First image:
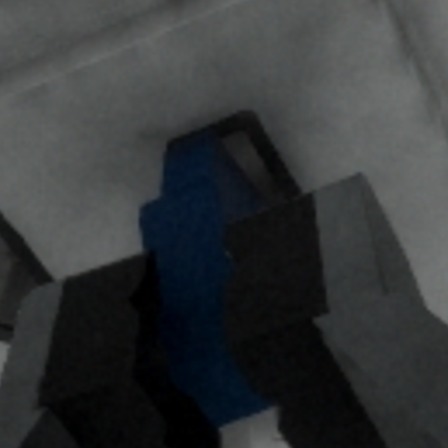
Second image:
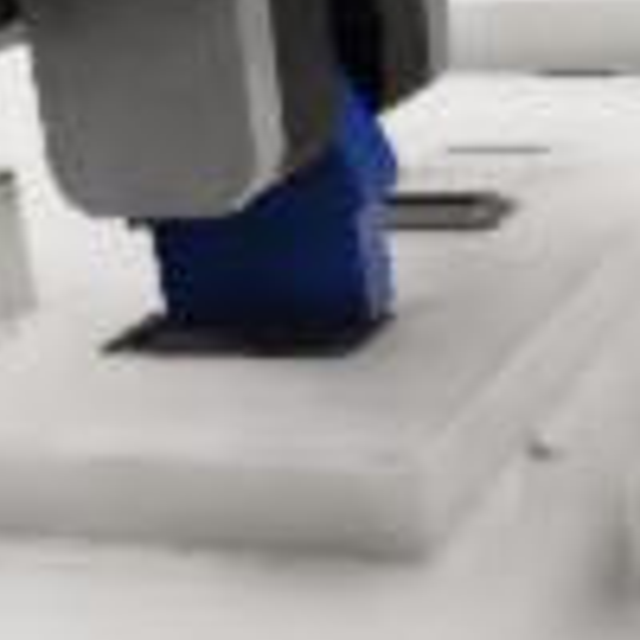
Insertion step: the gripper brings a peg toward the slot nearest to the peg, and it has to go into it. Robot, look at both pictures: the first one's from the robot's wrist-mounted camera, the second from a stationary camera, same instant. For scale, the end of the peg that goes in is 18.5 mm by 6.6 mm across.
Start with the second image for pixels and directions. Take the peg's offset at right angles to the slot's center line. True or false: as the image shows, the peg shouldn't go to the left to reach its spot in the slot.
False
